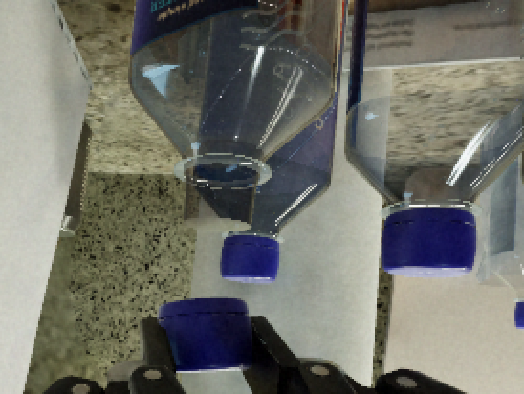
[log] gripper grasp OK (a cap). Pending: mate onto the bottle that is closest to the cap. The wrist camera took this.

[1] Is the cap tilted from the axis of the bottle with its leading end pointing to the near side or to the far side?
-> Far side
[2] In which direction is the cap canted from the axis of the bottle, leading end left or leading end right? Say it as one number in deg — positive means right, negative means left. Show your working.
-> Leading end at [201, 304]
20 mm back along its center line: [206, 365]
If it were straight, that would be at [195, 364]
The difference has a component of 10.4 px right
At about 3.11 px/mm, that's 10.4 / 3.11 = 3.3 mm
Its tail end leans asin(3.3 / 20) = 9° that way, so its leading end points left
Answer: -9
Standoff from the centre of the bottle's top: 28.0 mm
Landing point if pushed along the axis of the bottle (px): [209, 222]
